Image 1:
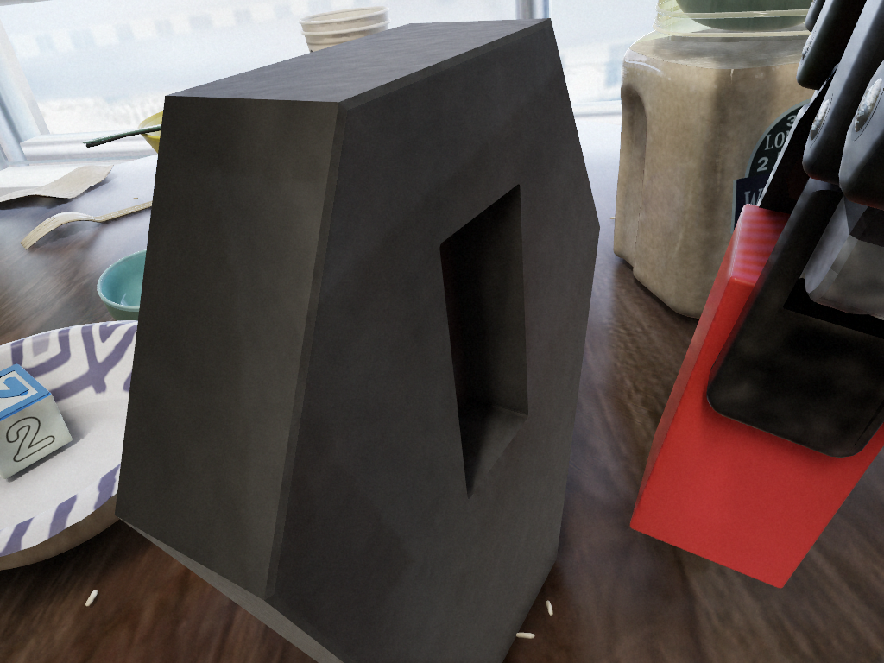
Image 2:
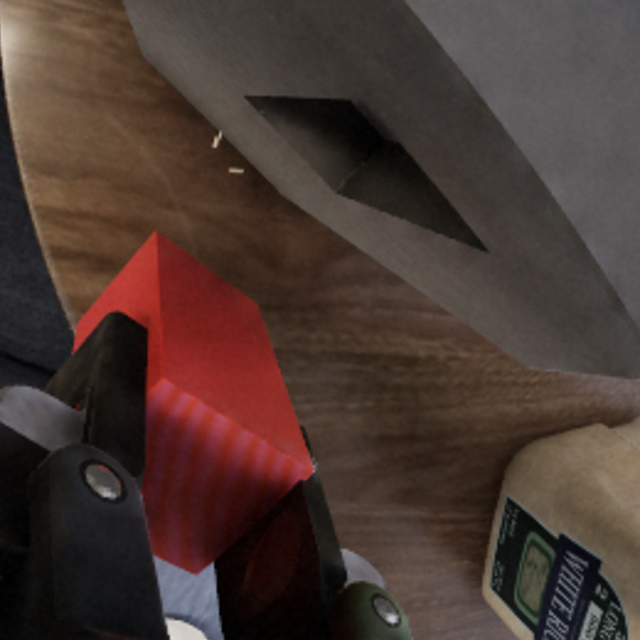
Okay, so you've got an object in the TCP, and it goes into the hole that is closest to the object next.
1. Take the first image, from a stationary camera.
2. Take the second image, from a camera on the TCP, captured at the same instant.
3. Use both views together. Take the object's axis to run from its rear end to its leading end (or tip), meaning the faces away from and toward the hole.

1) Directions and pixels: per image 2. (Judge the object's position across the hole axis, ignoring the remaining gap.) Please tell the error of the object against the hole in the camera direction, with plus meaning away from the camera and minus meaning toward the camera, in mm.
+1 mm
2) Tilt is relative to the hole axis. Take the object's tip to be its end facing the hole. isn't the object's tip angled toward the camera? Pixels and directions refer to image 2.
yes
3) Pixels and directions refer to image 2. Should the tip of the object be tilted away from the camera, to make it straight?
Yes
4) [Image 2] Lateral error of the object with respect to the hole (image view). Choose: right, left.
Right
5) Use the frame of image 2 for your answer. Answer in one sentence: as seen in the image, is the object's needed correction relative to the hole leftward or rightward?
Its needed correction is leftward.
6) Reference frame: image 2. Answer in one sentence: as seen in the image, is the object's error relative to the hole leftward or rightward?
Its error is rightward.
